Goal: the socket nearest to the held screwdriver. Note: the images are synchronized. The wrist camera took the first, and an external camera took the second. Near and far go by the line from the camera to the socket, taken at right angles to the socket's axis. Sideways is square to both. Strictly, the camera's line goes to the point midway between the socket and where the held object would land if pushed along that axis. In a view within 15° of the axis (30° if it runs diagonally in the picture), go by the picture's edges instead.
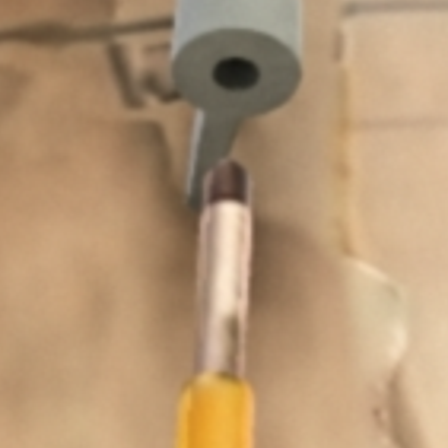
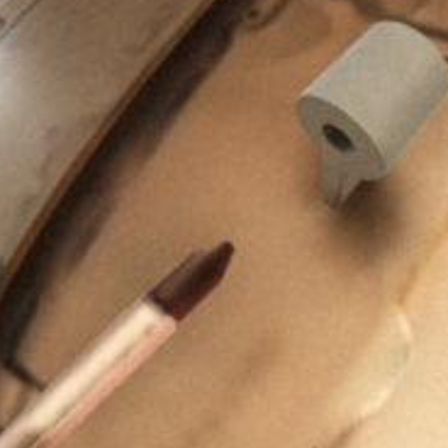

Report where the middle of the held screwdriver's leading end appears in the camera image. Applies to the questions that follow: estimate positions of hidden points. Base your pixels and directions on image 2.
[230, 245]

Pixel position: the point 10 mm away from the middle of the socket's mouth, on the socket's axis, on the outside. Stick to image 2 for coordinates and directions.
[297, 184]

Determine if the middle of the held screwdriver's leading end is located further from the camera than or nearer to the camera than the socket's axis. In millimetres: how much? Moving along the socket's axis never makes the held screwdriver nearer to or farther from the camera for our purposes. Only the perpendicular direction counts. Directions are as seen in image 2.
2.2 mm nearer

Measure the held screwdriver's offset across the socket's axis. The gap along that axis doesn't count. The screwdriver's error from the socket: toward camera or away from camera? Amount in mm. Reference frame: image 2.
Toward camera, 2.2 mm.

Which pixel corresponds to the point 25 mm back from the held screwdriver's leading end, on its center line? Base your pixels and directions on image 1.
[223, 269]

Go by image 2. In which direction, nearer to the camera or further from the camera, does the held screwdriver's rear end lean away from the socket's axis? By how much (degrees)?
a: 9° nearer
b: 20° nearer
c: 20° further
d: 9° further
a

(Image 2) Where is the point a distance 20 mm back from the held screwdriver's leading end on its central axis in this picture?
[126, 343]

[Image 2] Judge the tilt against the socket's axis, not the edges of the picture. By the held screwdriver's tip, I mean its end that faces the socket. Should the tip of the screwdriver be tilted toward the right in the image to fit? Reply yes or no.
no

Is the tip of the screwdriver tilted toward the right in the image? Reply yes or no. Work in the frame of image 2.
yes

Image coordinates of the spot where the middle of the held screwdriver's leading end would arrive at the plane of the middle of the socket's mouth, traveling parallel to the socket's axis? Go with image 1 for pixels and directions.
[234, 61]

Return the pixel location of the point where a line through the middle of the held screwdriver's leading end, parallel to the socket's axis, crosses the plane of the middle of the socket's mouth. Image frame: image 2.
[335, 129]

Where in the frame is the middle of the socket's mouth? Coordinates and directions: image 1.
[236, 74]

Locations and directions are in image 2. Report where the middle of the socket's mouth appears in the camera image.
[338, 139]

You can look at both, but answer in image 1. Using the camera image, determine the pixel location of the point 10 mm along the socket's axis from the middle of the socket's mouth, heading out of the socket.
[234, 114]

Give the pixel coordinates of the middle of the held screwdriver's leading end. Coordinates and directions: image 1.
[229, 163]
